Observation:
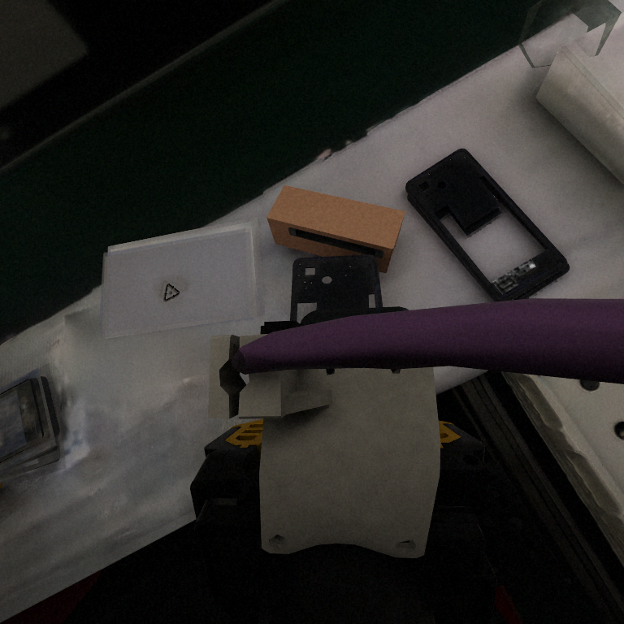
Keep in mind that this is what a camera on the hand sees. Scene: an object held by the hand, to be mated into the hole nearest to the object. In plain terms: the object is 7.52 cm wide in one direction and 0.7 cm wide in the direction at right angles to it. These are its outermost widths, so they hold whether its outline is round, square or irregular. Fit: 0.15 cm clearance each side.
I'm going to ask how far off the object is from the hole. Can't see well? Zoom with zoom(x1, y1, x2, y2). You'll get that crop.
zoom(250, 180, 420, 350)
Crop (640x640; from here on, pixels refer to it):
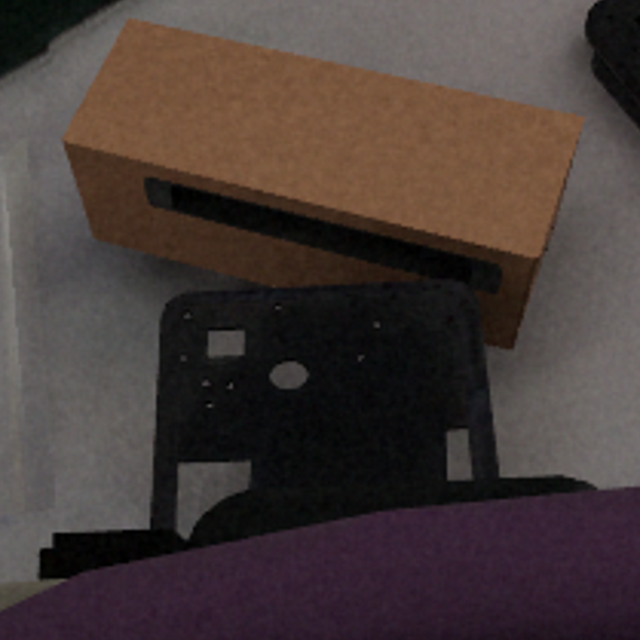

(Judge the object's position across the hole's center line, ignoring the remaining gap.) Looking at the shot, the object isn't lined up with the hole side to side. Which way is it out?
Right

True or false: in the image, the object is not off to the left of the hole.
True

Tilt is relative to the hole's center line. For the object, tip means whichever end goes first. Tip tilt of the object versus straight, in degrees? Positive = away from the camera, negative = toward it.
+9°

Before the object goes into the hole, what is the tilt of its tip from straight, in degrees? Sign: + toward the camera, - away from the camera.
-9°

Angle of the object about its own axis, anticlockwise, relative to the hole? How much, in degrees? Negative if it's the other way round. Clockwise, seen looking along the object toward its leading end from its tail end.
1

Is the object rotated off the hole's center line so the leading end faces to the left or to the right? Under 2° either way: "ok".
left

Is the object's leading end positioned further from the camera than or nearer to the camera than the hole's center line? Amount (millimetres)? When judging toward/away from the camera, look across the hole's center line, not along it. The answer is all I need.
1.2 mm nearer
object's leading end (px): (317, 291)
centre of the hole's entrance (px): (316, 233)
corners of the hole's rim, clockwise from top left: (168, 183), (474, 260), (469, 285), (173, 209)
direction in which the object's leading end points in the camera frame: [0.01, -0.89, 0.46]
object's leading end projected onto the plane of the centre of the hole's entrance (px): (338, 239)
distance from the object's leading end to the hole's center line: 5.7 mm
